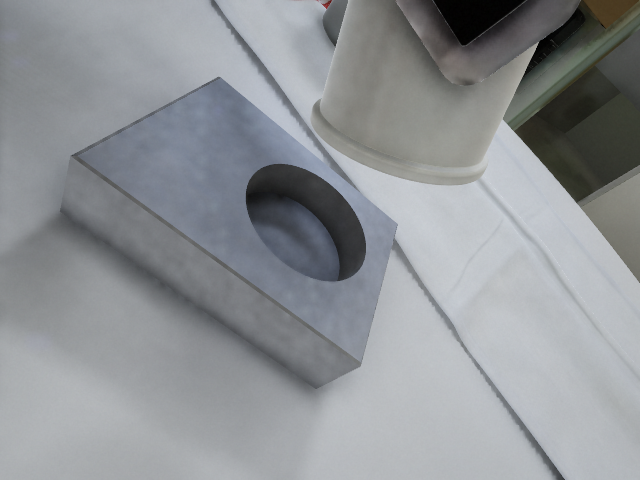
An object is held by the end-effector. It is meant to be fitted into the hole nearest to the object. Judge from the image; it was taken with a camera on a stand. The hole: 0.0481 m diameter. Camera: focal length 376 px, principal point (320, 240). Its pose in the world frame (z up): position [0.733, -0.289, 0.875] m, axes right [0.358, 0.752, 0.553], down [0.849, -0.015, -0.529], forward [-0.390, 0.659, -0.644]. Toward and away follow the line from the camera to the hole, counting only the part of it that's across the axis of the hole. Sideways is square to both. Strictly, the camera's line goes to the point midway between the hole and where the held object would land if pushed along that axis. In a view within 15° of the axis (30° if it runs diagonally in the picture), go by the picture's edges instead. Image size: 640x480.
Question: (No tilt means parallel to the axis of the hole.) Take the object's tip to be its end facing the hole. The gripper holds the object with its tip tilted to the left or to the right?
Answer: The tip is tilted to the right.
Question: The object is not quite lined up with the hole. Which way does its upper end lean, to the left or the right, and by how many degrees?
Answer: To the left, 24°
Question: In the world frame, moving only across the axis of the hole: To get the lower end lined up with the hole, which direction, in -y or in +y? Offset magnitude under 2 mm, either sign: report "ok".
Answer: +y
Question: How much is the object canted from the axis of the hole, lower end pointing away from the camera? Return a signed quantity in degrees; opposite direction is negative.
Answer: -1
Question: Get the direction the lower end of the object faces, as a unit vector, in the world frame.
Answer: [0.34, 0.21, -0.92]
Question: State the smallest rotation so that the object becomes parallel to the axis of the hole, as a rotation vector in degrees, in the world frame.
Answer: [-12, 20, 0]
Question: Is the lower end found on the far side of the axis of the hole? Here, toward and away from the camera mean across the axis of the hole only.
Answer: no
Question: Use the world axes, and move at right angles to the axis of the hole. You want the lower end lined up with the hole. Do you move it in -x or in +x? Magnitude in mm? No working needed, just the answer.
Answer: -x, 5.1 mm
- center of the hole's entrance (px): (310, 218)
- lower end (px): (396, 139)
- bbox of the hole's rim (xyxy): [245, 163, 366, 281]
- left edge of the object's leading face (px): (318, 108)
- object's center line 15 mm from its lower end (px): (419, 79)
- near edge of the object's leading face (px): (368, 168)
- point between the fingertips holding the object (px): (494, 43)
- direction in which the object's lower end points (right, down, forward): [-0.22, 0.77, 0.59]
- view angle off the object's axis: 71 degrees
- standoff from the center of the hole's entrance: 43.1 mm
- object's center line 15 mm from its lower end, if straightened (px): (441, 93)
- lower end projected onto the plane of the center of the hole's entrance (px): (307, 231)
